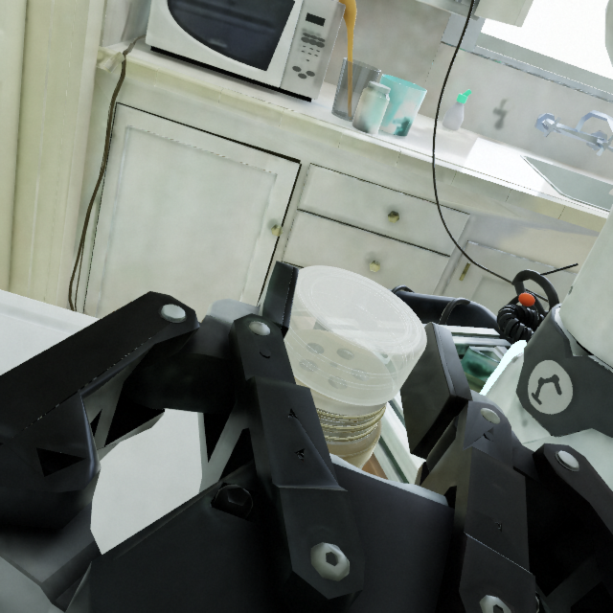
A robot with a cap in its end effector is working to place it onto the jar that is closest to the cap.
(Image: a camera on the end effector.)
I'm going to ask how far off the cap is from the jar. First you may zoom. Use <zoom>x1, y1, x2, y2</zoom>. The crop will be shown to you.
<zoom>170, 220, 420, 470</zoom>
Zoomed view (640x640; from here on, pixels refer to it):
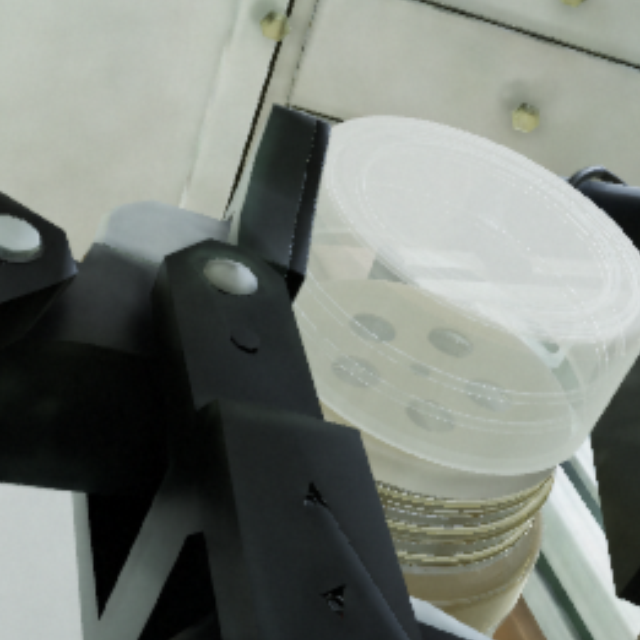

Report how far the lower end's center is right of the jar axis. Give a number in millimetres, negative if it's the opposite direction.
-0.7

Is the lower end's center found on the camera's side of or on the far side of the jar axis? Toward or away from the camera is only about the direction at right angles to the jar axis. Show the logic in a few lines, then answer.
Lower end at (424, 341), jar at (420, 368)
Gap along the axis ≈ 4.6 mm
Pushed straight on, it lands at (412, 372)
Its miss has a component of 7.1 px towards the camera
Scale that way ≈ 4.44 px/mm
Offset = 7.1 / 4.44 = 1.6 mm
Answer: camera's side

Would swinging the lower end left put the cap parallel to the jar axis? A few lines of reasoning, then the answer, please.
Lower end at (424, 341)
10 mm back along its center line: (459, 276)
If it were straight, that would be at (450, 272)
The difference has a component of 9.6 px right
At about 8.68 px/mm, that's 9.6 / 8.68 = 1.1 mm
Its rear end leans asin(1.1 / 10) = 6° that way, so its lower end points left
Answer: no
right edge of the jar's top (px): (575, 428)
